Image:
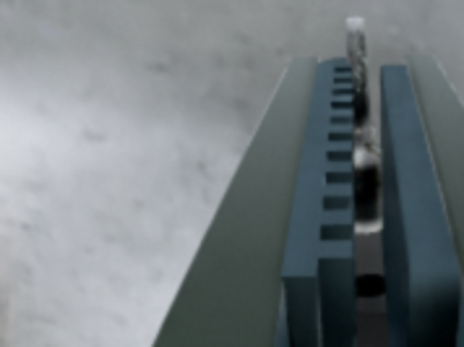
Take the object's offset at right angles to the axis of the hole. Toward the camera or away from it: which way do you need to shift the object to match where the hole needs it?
Away
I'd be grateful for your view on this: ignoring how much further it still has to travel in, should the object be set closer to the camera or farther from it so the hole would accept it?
farther
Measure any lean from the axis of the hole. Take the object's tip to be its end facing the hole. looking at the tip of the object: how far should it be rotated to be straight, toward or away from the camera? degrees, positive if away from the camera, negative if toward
-3°
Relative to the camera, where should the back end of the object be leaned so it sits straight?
Away from the camera
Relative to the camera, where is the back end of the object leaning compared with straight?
Toward the camera
